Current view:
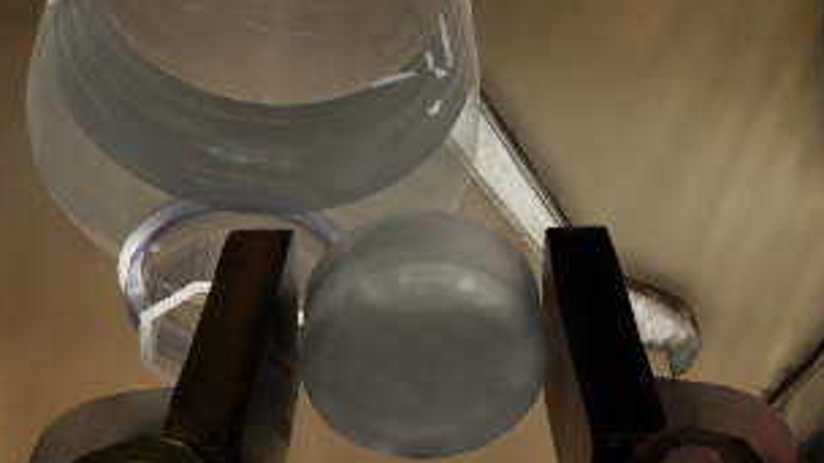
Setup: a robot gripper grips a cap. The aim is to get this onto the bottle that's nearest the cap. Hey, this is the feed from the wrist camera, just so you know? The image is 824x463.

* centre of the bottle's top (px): [228, 346]
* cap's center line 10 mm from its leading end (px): [422, 369]
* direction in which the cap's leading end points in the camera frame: [-0.04, -0.53, 0.85]
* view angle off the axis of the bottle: 48°
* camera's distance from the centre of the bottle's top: 16.4 cm
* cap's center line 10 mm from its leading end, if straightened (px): [424, 377]
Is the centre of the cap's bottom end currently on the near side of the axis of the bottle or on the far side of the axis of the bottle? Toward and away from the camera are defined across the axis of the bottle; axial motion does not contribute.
near side
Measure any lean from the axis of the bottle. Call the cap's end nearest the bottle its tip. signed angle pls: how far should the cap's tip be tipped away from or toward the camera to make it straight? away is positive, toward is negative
-7°
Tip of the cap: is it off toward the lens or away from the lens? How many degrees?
Away from the lens, 7°
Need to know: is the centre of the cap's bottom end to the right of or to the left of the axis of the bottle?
right
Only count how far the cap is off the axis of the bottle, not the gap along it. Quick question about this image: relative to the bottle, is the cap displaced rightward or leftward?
It's displaced rightward.
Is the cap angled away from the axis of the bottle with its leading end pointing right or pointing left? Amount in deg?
right, 1°
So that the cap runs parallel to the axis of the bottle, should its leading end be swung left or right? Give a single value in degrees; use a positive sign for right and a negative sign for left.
-1
